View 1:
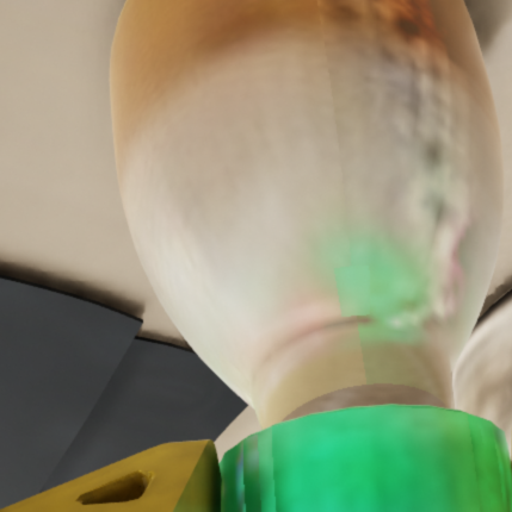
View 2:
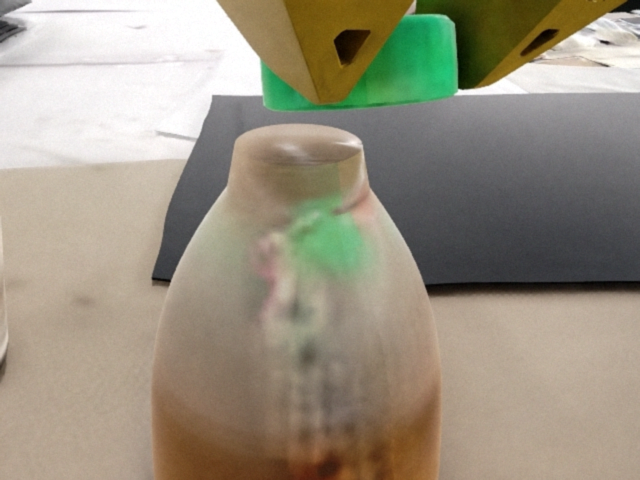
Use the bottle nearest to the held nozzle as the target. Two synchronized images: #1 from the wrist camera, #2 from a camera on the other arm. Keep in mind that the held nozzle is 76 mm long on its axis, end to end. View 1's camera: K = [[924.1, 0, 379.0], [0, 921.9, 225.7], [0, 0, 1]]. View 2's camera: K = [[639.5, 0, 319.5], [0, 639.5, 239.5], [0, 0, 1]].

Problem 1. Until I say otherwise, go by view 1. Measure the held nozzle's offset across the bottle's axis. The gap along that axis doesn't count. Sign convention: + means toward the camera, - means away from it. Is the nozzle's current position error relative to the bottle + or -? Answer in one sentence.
The error is +.

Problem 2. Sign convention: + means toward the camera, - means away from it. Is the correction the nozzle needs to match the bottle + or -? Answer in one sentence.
The correction is -.

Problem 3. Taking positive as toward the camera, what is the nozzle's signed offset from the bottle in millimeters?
+14.7 mm

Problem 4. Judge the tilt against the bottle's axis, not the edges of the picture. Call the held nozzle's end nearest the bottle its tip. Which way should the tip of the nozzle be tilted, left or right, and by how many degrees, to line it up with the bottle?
Left, 5 degrees

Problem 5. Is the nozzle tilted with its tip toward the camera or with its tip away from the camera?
It's tilted 12° with its tip toward the camera.

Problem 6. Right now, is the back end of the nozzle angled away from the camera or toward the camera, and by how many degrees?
Away from the camera, 12 degrees
